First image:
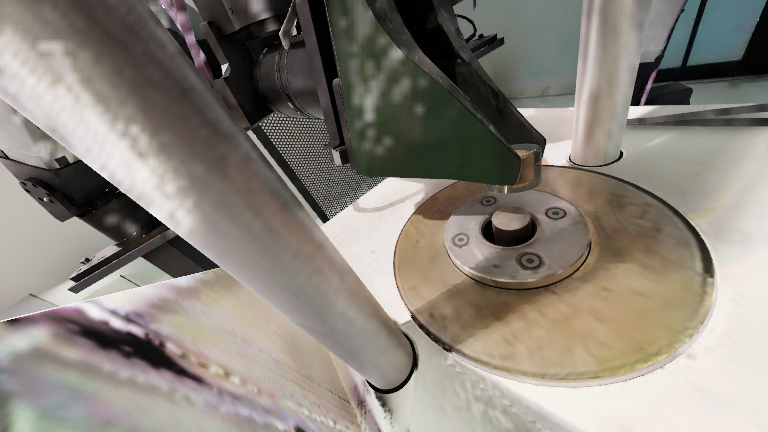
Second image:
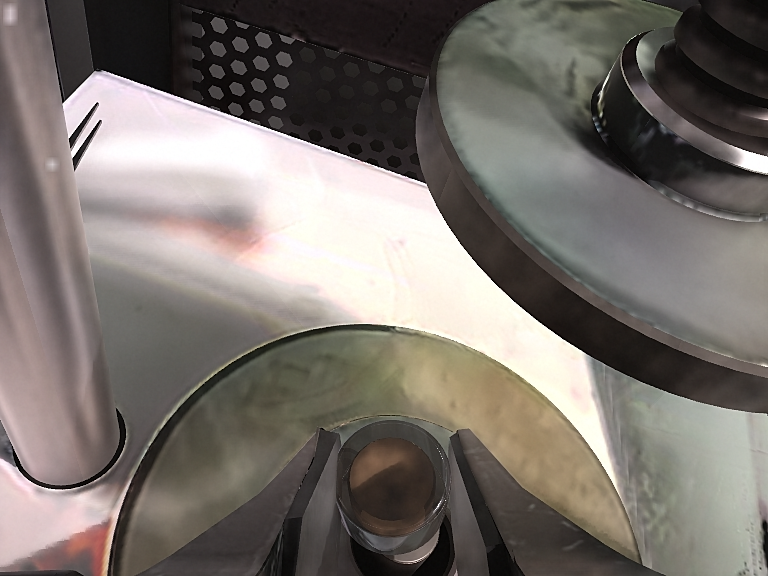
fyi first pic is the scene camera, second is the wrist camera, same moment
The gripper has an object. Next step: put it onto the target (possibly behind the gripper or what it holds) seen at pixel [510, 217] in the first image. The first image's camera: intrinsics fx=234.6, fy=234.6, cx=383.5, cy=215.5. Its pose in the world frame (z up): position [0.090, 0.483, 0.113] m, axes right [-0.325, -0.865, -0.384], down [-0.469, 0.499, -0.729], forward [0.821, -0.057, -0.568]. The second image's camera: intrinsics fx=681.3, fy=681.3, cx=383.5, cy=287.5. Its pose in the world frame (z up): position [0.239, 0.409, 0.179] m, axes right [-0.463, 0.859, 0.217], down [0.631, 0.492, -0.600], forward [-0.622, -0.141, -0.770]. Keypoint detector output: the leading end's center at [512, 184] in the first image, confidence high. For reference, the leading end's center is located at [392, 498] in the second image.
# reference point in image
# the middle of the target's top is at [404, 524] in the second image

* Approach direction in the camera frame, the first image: [0.38, 0.73, 0.57]

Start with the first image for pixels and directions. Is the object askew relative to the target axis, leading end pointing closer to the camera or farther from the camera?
Closer

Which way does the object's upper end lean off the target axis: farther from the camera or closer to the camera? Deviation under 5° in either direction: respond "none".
Farther
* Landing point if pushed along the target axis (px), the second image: [376, 522]
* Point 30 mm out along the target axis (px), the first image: [505, 169]
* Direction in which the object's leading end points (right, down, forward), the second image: [0.02, 0.55, 0.84]
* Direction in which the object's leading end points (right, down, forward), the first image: [0.29, 0.88, 0.39]
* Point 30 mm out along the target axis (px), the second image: [438, 477]
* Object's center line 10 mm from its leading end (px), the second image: [391, 484]
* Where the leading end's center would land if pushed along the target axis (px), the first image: [514, 208]

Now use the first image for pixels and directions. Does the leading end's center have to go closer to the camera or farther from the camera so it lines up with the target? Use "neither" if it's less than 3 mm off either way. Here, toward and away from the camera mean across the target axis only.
Closer

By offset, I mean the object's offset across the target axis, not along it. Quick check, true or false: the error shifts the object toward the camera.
False

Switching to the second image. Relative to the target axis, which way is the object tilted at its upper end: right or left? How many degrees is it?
14° left

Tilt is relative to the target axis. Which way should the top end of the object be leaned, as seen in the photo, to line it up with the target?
Right
